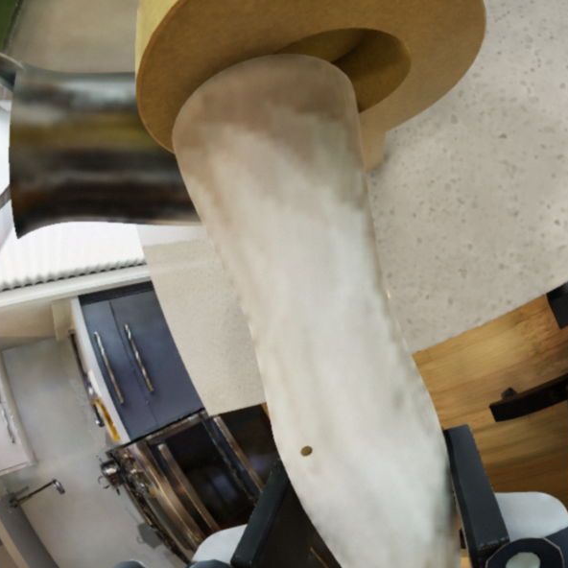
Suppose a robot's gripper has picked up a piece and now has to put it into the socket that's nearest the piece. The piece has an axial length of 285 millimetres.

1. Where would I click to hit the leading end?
(256, 103)

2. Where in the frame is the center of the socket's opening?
(324, 89)

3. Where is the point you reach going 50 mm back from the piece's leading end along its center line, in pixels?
(314, 294)

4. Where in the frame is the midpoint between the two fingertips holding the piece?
(377, 465)

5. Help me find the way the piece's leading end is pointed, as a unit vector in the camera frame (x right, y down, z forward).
[-0.30, -0.95, 0.00]

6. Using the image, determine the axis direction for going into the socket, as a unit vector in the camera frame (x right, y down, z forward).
[-0.29, -0.96, 0.03]

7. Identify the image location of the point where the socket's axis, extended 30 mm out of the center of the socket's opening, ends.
(359, 186)

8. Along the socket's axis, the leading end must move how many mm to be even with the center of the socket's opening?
1.8 mm

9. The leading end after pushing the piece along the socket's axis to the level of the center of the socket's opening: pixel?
(254, 98)

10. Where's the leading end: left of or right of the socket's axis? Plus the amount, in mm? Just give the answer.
left, 18.1 mm

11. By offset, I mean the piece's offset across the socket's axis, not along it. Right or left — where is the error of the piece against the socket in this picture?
Left

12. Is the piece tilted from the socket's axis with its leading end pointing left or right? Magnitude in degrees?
0°

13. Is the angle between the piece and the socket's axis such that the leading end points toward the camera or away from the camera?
toward

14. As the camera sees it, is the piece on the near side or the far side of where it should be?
the near side

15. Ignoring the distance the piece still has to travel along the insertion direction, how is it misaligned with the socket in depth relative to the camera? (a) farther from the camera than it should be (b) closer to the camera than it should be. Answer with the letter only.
b
